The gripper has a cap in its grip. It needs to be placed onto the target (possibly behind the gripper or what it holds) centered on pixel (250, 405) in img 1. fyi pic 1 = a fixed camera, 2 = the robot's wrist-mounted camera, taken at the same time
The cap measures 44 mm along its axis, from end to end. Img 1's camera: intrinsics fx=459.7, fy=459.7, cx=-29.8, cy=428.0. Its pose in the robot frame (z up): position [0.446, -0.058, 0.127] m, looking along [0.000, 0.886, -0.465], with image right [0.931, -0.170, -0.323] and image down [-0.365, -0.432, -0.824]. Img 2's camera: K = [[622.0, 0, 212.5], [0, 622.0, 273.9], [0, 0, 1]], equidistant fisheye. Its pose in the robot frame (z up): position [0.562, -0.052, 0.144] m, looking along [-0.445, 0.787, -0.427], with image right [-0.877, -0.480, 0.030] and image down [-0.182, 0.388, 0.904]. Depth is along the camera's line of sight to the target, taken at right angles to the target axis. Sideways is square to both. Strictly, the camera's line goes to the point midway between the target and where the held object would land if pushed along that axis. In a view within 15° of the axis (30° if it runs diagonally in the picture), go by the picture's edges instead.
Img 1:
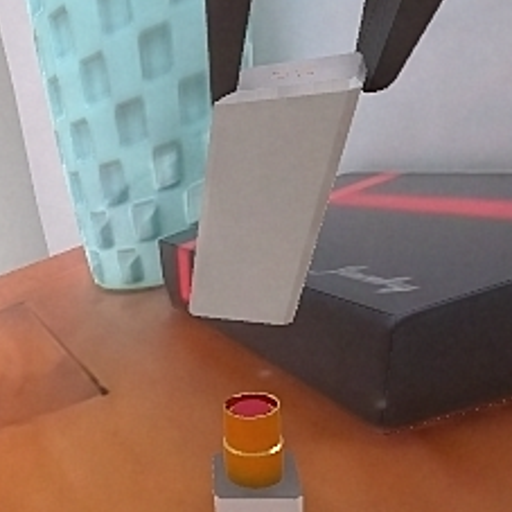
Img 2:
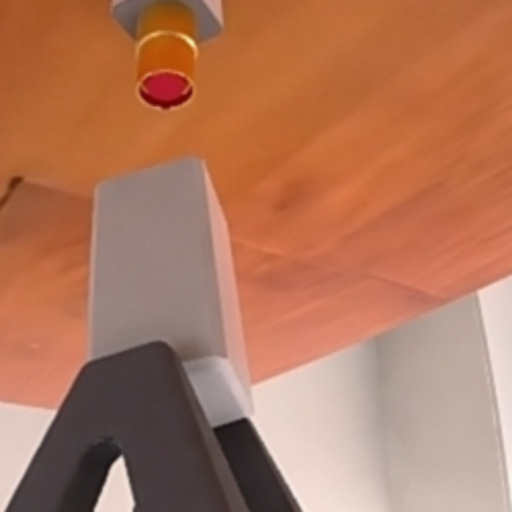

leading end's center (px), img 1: (246, 296)
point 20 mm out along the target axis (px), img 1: (247, 337)
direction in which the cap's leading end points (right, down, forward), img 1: [0.21, 0.71, 0.67]
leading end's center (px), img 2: (162, 207)
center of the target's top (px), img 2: (165, 90)
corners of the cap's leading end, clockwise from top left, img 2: (90, 184), (200, 153), (229, 229), (131, 255)
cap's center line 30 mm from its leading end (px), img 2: (170, 335)
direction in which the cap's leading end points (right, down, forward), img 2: [-0.09, -0.77, 0.64]
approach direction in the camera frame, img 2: [-0.03, -0.90, 0.43]
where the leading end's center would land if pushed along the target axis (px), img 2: (164, 90)
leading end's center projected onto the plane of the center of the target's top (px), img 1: (251, 404)
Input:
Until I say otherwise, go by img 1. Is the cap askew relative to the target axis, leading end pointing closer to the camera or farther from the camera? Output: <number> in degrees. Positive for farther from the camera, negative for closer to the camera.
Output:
10
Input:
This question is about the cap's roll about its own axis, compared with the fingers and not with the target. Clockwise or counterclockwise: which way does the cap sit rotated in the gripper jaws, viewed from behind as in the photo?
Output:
Clockwise
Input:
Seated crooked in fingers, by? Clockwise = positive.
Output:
+13°
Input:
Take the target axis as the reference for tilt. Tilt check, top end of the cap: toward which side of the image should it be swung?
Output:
Left
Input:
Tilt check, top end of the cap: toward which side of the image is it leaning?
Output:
Right
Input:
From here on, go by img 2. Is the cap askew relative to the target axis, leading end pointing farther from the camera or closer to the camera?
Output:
farther
